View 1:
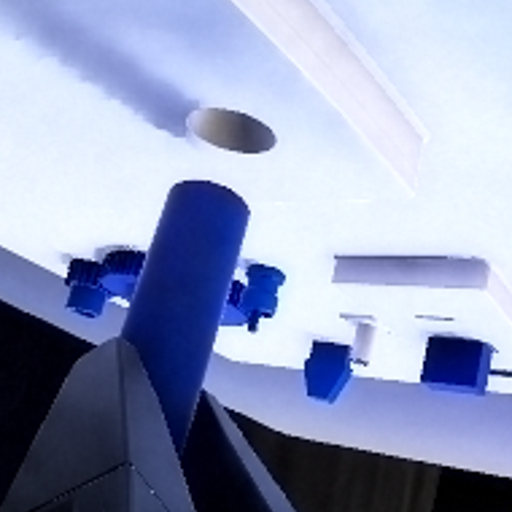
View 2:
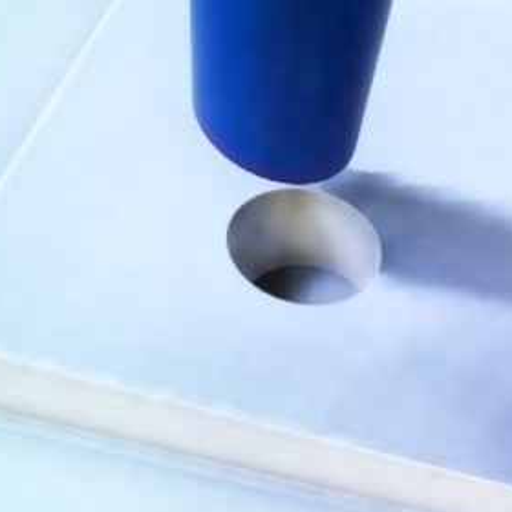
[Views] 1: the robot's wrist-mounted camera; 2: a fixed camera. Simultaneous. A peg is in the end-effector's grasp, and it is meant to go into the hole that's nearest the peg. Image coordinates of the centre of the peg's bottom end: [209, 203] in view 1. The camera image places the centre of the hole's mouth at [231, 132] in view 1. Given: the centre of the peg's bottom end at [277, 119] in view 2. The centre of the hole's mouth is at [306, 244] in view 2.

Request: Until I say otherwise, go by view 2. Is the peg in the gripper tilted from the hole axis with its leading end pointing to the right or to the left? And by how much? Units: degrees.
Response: Left, 7 degrees
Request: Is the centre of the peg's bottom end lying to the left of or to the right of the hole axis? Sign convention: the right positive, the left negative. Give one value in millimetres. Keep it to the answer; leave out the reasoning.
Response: -2.3
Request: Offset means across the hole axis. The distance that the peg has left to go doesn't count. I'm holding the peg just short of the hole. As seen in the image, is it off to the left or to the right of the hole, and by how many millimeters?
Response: To the left, 2.3 mm
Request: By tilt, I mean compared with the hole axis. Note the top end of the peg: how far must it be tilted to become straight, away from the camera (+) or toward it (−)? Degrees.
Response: 9°
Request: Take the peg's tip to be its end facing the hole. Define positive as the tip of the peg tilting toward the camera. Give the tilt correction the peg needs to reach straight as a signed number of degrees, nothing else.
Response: 9
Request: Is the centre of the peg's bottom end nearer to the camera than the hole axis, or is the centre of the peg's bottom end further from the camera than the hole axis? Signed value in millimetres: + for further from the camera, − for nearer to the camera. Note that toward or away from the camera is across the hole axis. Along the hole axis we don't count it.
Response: 5.1
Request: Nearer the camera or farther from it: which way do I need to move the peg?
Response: Nearer the camera.
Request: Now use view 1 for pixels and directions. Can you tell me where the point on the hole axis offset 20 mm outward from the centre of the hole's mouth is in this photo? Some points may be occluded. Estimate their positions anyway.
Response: [205, 231]
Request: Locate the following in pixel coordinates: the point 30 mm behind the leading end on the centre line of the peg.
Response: [164, 349]
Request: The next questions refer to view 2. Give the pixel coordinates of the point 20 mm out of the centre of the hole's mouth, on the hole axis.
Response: [301, 96]
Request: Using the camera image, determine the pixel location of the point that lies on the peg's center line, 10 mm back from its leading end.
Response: [286, 43]
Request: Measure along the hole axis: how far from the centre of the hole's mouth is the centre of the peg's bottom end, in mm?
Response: 12.6 mm
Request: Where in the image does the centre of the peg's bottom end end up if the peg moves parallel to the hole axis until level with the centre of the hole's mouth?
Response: [283, 208]
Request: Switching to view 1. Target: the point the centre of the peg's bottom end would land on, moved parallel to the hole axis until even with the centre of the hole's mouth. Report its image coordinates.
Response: [225, 143]
